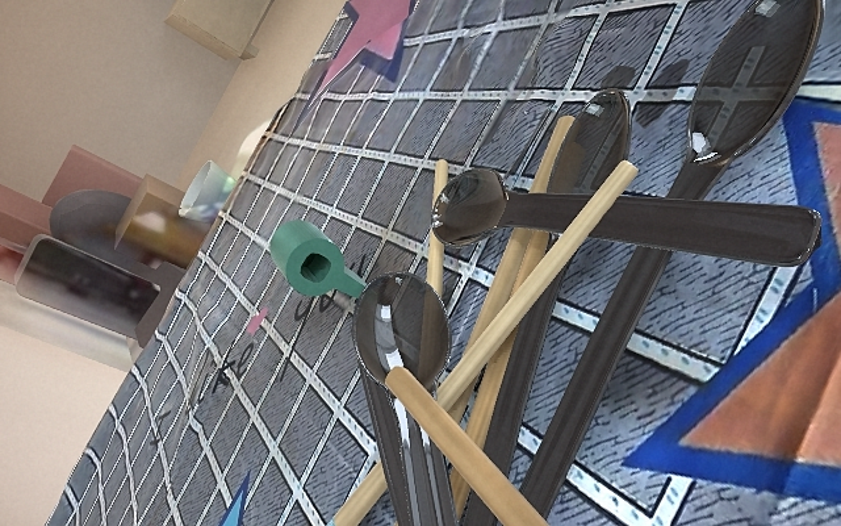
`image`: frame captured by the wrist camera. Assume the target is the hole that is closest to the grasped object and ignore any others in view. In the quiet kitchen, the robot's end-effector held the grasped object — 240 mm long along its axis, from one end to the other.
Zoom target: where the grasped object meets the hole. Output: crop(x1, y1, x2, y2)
crop(200, 200, 450, 450)
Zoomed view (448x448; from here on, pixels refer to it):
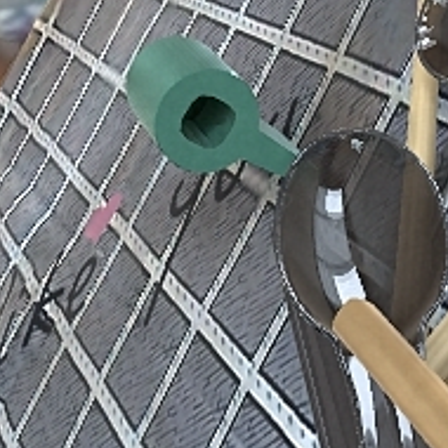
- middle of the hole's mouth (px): [208, 121]
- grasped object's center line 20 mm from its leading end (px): [403, 374]
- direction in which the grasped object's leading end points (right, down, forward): [-0.43, -0.33, 0.84]
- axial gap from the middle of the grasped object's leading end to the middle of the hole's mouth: 120.6 mm
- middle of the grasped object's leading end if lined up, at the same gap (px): [382, 321]
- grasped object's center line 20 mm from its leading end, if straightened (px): [396, 369]
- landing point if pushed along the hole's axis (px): [186, 117]

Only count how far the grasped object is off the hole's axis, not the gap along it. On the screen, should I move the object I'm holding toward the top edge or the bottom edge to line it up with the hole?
bottom

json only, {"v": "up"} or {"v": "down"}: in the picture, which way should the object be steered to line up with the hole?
{"v": "down"}

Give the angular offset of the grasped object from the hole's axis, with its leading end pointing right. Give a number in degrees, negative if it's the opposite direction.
-3

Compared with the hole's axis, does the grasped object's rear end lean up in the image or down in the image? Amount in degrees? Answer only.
4° down
